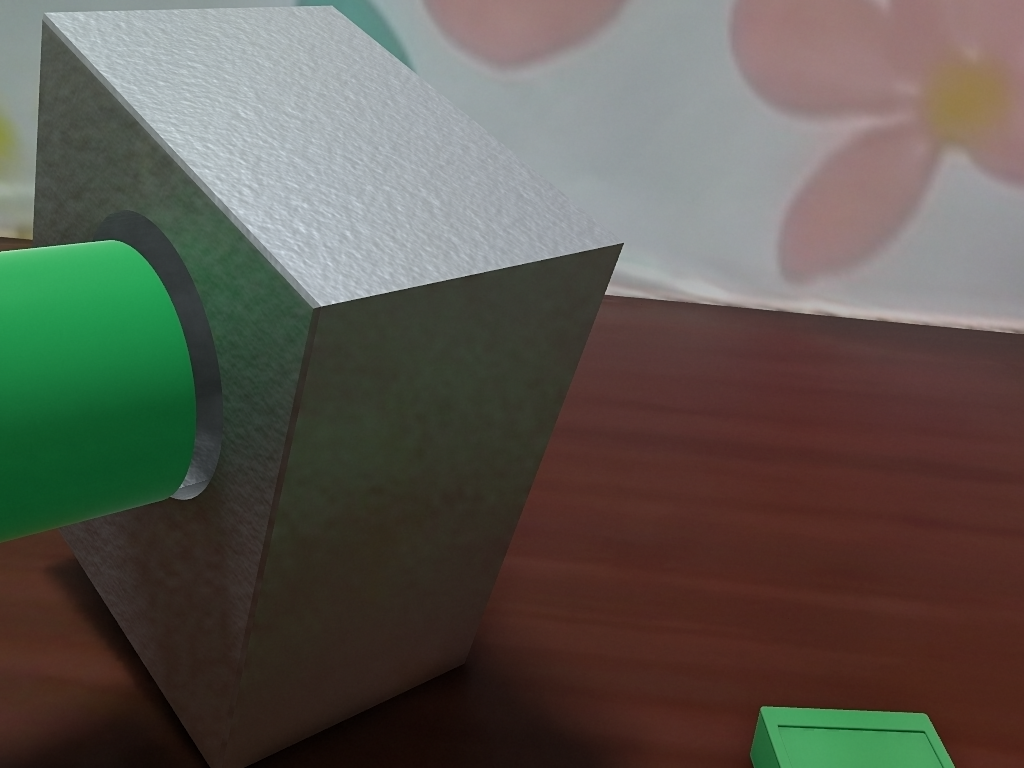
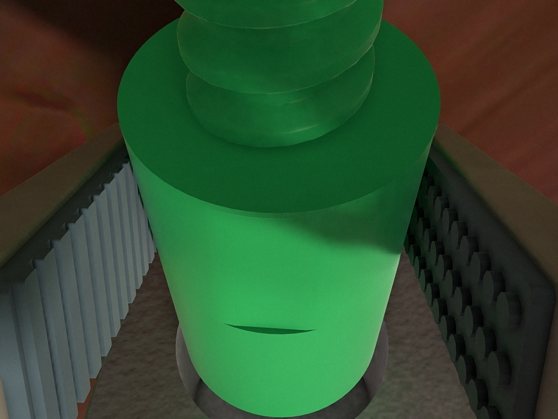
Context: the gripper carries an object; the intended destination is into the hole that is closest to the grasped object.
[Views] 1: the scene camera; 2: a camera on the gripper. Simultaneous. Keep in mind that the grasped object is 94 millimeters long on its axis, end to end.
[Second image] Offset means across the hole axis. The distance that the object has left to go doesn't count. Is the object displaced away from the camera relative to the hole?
Yes
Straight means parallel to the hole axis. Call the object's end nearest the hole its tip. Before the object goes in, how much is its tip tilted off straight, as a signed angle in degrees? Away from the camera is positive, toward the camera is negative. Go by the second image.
+3°
